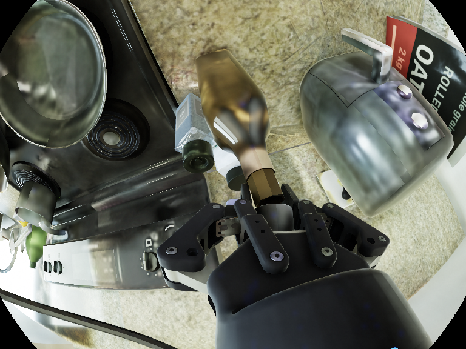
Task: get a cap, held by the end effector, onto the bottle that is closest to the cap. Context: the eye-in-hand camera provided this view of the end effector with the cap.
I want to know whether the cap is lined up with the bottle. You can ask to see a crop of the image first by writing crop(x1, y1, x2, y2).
crop(220, 160, 320, 260)
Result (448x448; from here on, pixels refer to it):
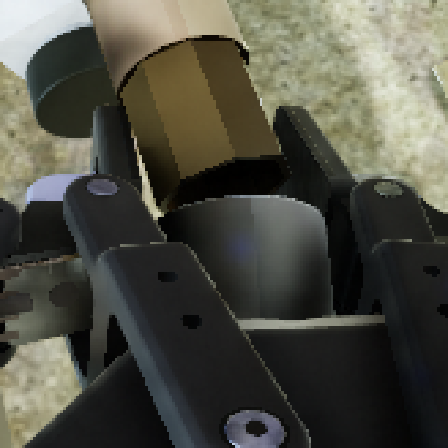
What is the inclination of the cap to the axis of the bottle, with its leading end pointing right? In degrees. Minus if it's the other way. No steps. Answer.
+14
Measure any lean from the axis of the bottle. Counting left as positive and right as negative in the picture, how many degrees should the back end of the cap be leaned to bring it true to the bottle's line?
-14°
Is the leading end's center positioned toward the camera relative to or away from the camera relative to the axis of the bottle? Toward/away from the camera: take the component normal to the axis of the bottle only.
Toward
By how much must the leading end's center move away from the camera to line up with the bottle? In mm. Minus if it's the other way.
+3.1
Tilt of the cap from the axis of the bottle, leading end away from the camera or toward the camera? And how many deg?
Toward, 1°
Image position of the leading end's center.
(234, 225)
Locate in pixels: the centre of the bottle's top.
(226, 191)
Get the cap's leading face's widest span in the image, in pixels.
179 px
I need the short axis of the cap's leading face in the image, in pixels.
60 px
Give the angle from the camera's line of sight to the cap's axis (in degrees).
71°
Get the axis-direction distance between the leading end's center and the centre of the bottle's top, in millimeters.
7.8 mm
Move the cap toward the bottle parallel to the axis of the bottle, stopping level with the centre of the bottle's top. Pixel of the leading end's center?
(220, 186)
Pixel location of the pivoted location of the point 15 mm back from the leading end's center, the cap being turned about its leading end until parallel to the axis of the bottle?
(262, 304)
